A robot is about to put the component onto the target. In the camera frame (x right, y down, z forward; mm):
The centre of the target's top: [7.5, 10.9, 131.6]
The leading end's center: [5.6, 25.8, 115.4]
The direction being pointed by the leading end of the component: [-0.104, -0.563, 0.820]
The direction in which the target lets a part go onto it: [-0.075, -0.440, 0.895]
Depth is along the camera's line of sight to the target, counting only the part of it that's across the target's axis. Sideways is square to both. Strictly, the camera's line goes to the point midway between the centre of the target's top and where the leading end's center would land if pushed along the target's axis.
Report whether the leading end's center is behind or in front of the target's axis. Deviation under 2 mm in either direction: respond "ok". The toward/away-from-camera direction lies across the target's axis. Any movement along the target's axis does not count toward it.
Behind

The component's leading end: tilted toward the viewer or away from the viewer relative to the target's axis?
Toward

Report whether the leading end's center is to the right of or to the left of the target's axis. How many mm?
Left, 5 mm
